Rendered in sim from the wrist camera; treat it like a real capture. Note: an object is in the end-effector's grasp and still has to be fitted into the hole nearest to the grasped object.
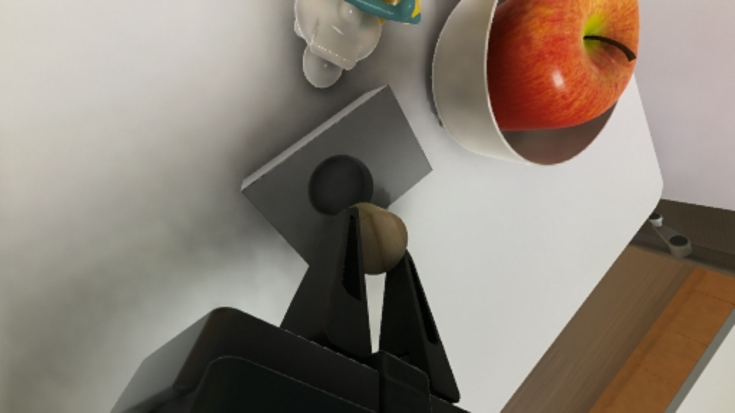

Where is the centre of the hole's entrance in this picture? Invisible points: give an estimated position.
(342,189)
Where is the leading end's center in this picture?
(362,231)
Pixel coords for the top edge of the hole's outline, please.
(341,154)
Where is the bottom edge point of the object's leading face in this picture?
(362,258)
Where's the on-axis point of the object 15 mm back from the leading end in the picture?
(373,239)
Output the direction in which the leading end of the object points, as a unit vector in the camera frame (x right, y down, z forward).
[-0.40, -0.20, 0.89]
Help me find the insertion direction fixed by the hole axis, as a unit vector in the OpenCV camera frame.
[-0.38, -0.24, 0.90]
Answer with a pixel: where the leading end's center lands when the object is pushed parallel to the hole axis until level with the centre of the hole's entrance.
(361,230)
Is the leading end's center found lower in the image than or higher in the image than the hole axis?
Lower
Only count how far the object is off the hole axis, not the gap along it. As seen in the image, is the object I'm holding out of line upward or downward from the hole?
downward
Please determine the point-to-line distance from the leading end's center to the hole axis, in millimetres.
25.4 mm
